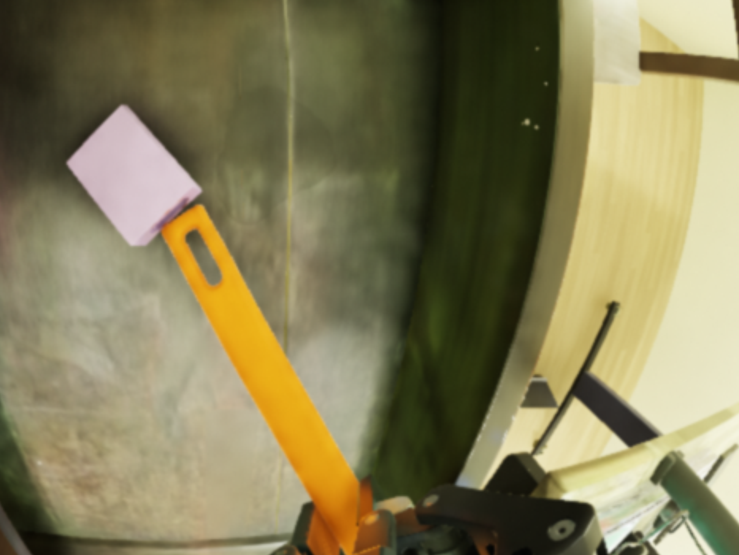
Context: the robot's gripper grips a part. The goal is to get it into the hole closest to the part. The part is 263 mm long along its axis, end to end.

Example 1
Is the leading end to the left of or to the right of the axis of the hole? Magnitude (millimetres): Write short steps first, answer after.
Leading end at (180, 216), hole at (169, 215)
Gap along the axis ≈ 2.7 mm
Pushed straight in, it lands at (176, 211)
Its miss has a component of 7.7 px to the right
Scale that way ≈ 2.39 px/mm
Offset = 7.7 / 2.39 = 3.2 mm
Final answer: right, 3.2 mm

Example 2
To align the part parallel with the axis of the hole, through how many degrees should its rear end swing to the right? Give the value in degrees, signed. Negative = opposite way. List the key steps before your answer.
Leading end at (180, 216)
50 mm back along its center line: (237, 321)
If it were straight, that would be at (259, 307)
The difference has a component of 25.6 px to the left
At about 2.5 px/mm, that's 25.6 / 2.5 = 10.2 mm
Its rear end leans asin(10.2 / 50) = 12° that way, so its leading end points to the right
Final answer: 12

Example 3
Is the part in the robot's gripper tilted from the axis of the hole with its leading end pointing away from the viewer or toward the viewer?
away

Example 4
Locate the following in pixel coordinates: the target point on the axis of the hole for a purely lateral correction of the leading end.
(173, 220)
